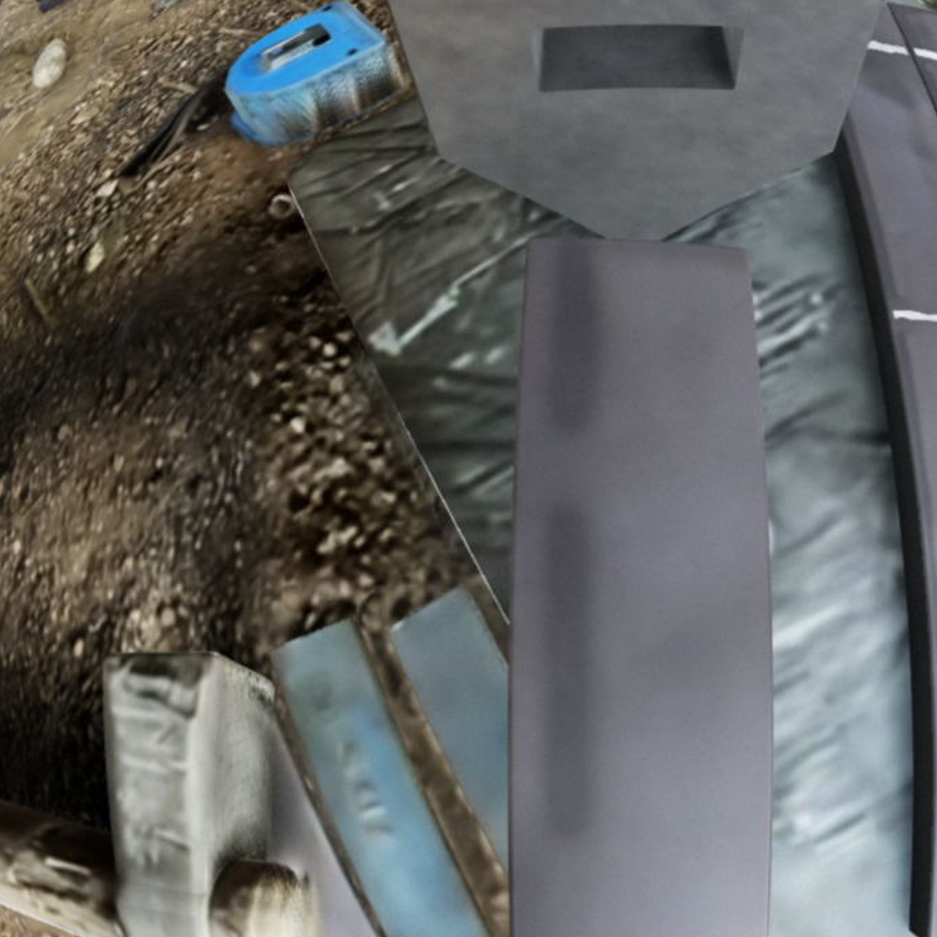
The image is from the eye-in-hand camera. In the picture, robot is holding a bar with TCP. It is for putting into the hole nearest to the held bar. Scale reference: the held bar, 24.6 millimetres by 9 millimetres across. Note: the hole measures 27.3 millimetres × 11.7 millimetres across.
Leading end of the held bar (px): (635, 260)
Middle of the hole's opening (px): (637, 57)
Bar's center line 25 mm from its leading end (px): (637, 458)
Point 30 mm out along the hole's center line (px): (647, 212)
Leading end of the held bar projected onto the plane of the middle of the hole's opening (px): (627, 89)
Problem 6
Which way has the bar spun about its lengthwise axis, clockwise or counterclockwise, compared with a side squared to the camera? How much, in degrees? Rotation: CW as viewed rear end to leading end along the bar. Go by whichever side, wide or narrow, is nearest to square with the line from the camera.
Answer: 6.2° clockwise
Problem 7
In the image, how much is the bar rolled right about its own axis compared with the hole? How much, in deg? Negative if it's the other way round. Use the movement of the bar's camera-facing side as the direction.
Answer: 5.4
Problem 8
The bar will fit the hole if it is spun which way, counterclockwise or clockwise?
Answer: counterclockwise
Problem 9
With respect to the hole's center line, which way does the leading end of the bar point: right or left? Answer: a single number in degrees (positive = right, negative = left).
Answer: 1.3
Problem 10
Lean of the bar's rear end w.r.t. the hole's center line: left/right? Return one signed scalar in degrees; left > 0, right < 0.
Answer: 1.3
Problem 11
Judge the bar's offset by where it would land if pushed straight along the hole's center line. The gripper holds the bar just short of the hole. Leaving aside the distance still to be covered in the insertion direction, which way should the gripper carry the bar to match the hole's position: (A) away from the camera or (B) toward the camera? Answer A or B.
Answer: B
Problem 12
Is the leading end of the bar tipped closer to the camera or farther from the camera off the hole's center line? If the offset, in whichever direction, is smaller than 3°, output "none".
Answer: none
